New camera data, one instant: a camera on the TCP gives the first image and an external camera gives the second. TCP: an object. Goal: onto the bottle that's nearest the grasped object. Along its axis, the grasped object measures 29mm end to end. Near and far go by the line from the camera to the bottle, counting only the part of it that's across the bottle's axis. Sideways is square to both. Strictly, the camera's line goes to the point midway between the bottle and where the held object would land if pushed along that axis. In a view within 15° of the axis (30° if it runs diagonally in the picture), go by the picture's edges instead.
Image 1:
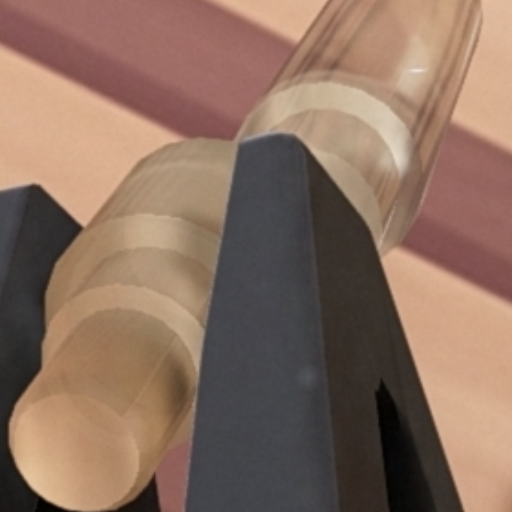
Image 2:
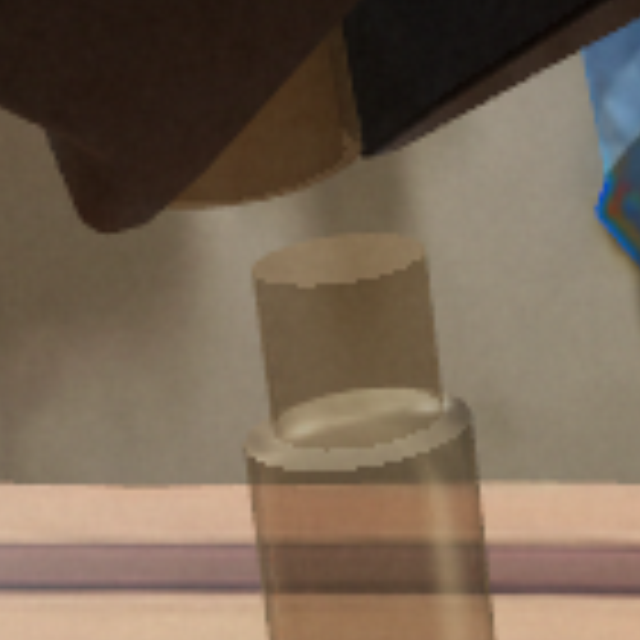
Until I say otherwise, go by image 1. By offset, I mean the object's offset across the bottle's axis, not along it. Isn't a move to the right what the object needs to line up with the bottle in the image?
Yes
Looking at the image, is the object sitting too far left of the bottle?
Yes
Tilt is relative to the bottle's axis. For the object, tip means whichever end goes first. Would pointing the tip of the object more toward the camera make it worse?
Yes
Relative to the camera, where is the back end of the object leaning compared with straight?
Away from the camera
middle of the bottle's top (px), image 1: [302, 223]
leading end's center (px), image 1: [213, 241]
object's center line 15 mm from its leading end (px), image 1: [149, 340]
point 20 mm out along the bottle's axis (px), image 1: [249, 325]
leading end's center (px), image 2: [247, 165]
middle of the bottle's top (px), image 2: [339, 258]
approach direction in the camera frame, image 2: [0.09, 0.97, 0.22]
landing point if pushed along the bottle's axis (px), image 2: [260, 267]
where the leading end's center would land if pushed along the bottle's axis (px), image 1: [232, 212]
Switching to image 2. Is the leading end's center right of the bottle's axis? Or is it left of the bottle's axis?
left
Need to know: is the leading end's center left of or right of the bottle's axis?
left
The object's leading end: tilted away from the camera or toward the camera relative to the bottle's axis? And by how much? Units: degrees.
away, 5 deg
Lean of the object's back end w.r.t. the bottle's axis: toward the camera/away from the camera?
toward
